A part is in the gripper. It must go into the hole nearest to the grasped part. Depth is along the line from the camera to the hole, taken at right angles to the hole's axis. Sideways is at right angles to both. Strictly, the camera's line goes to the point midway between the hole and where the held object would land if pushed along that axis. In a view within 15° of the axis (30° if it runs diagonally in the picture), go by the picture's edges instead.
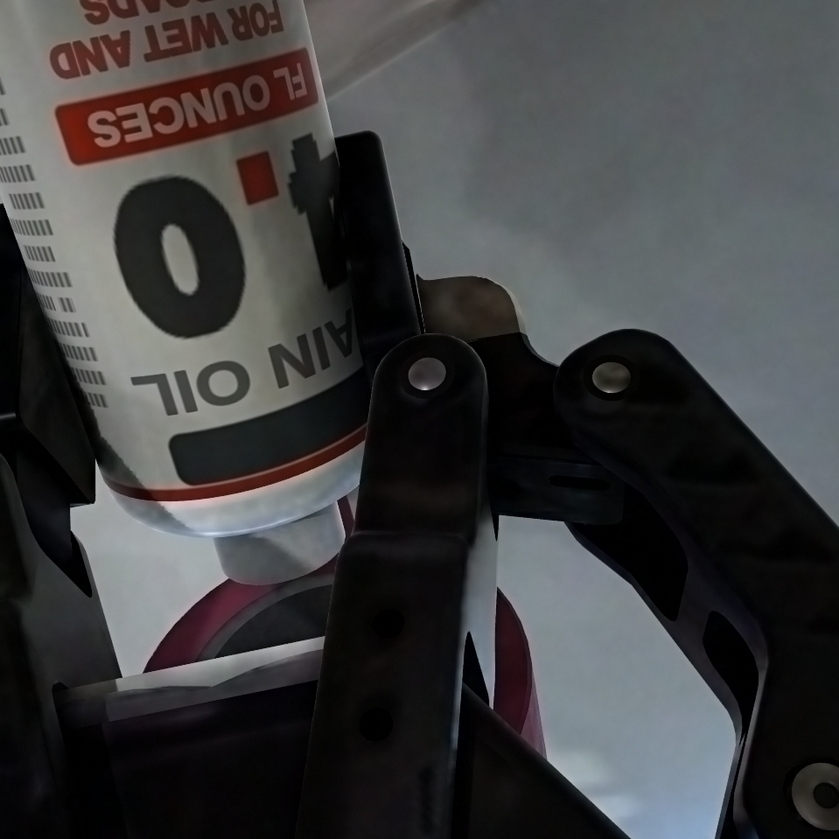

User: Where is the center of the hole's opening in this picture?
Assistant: (326, 681)
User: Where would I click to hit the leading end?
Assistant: (284, 550)
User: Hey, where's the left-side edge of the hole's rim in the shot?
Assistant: (199, 732)
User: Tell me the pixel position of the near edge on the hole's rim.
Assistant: (364, 788)
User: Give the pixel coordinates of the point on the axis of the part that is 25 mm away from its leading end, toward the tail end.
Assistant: (239, 398)
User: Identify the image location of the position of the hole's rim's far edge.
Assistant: (294, 594)
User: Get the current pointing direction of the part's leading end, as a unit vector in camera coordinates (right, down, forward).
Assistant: [0.19, 0.89, 0.40]
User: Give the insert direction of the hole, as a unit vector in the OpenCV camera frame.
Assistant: [0.16, 0.76, 0.63]
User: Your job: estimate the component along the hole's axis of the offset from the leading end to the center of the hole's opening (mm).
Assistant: 26.1
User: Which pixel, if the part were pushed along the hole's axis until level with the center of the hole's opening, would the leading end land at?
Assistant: (323, 659)
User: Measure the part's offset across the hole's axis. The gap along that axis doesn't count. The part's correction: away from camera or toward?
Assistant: Toward the camera.
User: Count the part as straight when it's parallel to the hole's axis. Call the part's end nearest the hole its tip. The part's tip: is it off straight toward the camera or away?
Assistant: Toward, by 15°.
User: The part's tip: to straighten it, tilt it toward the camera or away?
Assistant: Away, by 15°.
